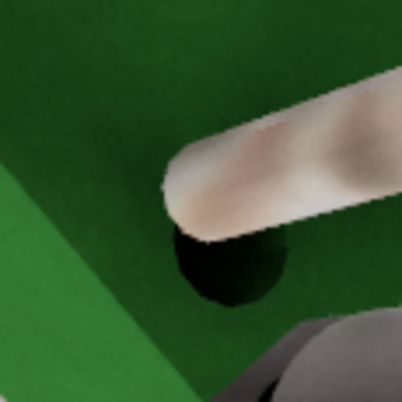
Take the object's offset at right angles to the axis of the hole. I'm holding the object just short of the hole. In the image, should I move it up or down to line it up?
down
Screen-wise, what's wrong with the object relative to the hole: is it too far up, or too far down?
It's too far up on the screen.
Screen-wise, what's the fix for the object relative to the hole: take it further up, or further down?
Take it further down on the screen.
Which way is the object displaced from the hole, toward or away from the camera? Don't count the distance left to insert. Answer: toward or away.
toward
